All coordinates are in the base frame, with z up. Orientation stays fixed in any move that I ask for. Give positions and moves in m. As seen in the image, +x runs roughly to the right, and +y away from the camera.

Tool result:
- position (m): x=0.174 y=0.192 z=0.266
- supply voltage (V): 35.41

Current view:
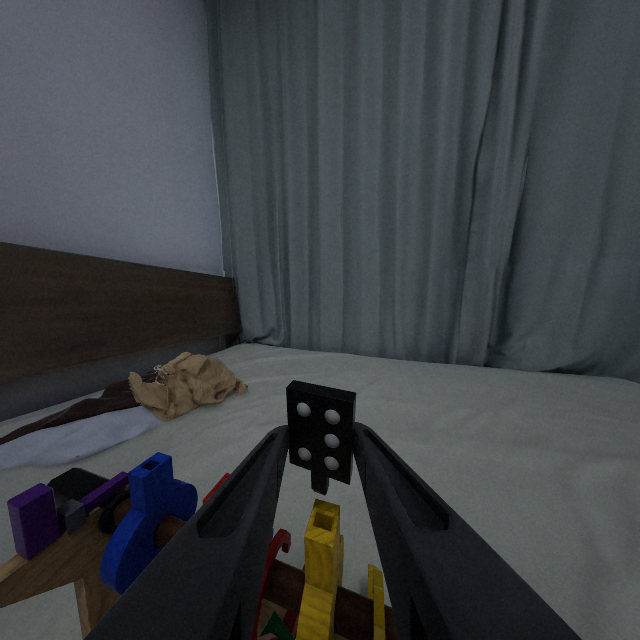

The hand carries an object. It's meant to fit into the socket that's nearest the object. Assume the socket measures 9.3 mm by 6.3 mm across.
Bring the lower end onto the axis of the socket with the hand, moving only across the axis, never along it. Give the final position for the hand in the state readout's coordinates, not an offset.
x=0.175 y=0.191 z=0.266
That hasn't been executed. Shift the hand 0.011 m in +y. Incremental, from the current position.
x=0.000 y=0.011 z=0.000
